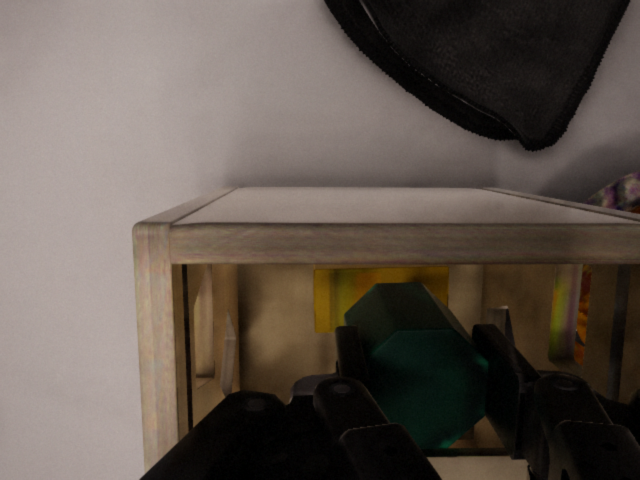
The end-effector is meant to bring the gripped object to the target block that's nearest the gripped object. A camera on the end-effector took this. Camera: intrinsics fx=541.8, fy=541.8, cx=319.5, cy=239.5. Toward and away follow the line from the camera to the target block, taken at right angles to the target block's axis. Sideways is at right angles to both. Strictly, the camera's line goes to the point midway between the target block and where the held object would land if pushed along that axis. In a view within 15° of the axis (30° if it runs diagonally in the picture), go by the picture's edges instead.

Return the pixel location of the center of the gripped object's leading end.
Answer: (396, 332)
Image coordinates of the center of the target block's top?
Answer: (381, 300)
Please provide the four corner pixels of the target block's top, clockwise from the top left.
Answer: (313, 268), (449, 265), (448, 330), (314, 333)
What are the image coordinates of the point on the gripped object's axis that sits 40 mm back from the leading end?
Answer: (420, 391)
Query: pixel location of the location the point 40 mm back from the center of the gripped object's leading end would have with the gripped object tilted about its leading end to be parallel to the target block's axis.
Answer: (421, 379)
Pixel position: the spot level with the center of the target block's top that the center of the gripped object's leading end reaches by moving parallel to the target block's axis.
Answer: (378, 296)
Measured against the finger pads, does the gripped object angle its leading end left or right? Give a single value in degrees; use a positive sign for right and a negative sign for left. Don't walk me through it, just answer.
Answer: -0.4
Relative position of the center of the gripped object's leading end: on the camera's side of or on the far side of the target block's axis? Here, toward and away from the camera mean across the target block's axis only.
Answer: camera's side
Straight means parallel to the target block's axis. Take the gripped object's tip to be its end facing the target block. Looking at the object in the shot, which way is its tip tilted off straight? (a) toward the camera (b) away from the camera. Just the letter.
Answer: a
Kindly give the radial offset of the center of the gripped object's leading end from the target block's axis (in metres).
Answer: 0.002 m
